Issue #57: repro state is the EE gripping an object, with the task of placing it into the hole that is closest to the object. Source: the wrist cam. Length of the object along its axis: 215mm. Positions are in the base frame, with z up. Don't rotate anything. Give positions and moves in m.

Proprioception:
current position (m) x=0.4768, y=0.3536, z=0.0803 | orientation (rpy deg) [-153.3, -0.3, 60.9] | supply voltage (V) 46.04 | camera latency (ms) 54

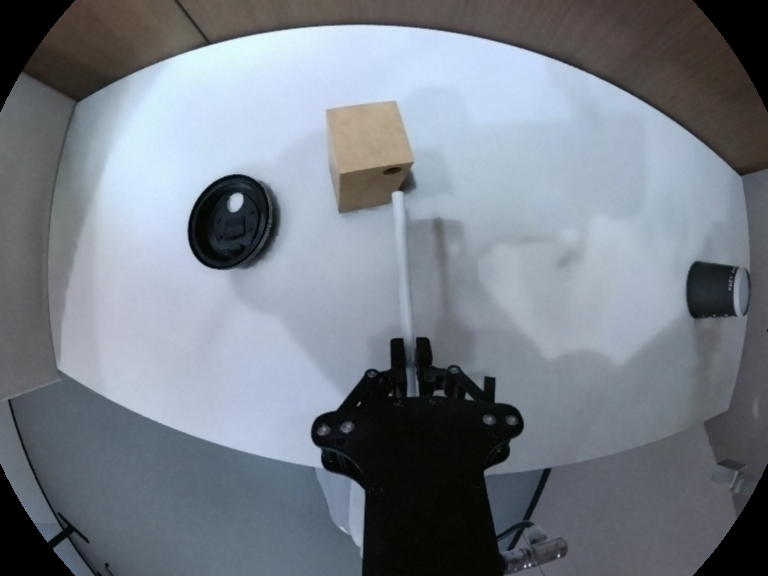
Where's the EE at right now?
x=0.4768, y=0.3536, z=0.0803
